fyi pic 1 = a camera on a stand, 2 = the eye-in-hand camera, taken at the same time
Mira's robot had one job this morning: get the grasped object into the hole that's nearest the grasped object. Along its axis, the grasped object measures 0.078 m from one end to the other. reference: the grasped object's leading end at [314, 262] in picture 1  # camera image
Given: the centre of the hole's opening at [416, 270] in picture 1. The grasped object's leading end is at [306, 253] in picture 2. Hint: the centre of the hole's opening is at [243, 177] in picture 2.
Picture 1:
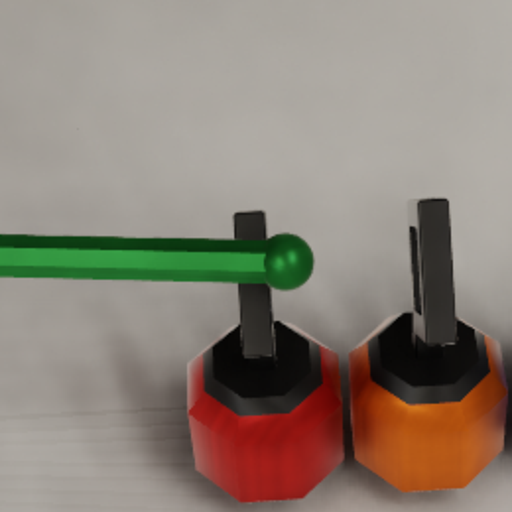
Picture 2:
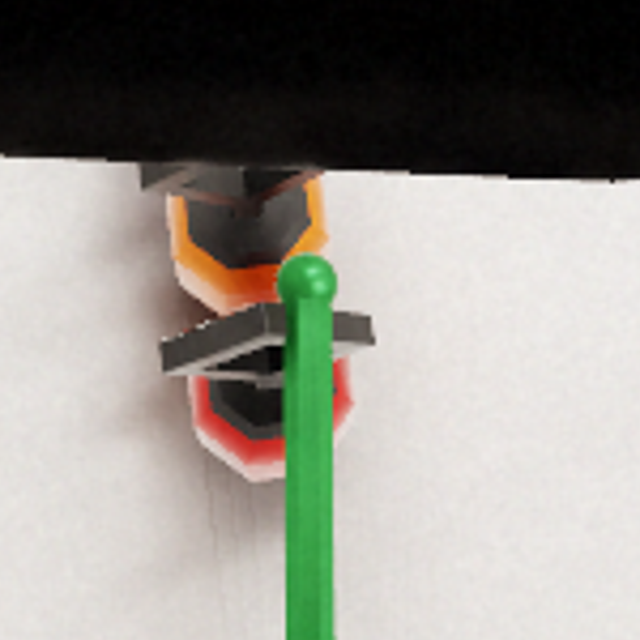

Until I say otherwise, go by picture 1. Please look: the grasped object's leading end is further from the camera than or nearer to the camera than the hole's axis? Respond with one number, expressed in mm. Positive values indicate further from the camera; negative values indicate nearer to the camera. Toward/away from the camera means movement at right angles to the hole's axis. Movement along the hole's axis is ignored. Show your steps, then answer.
Picture 1: leading end at [314, 262], hole at [416, 270]
Picture 2: leading end at [306, 253], hole at [243, 177]
Let g be the gap along the axis, d the offset away from picture 1's camera, and s the offset downward in picture 1
s ≈ -1.4 mm
In picture 1 it looks 9.3 mm out along the axis: 1.0 g + 0.08 d = 9.3
In picture 2 it looks 4.4 mm across the axis (right is positive): -0.68 d + 0.73 s = 4.4
Solving: g = 9.9 mm, d = -8.0 mm
=> -8.0
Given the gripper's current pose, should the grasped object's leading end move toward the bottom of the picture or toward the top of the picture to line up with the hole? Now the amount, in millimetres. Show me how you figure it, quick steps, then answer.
Leading end at [314, 262], hole at [416, 270]
Gap along the axis ≈ 10.0 mm
Pushed straight in, it lands at [422, 255]
Its miss has a component of 14.5 px toward the top of the picture
Scale that way ≈ 10.53 px/mm
Offset = 14.5 / 10.53 = 1.4 mm
=> 1.4 mm down
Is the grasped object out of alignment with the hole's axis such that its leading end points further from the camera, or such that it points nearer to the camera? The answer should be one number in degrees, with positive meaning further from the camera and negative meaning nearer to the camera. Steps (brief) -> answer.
If it were straight, the grasped object would be seen about 89° from end-on
It's seen about 94° from end-on
Its tail end leans 94 - 89 = 5° further from the camera, so its leading end points nearer to the camera
=> -5
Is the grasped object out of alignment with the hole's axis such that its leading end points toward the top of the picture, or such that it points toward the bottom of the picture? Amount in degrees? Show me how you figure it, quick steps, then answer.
Leading end at [314, 262]
20 mm back along its center line: [102, 257]
If it were straight, that would be at [99, 277]
The difference has a component of 19.6 px toward the top of the picture
At about 10.72 px/mm, that's 19.6 / 10.72 = 1.8 mm
Its tail end leans asin(1.8 / 20) = 5° that way, so its leading end points toward the bottom of the picture
=> 5° down
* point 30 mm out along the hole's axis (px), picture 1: [109, 291]
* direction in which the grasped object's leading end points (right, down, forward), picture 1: [0.99, 0.03, -0.11]
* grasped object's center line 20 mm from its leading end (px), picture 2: [309, 486]
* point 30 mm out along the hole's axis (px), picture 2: [289, 502]
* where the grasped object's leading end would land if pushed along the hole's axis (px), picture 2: [290, 144]
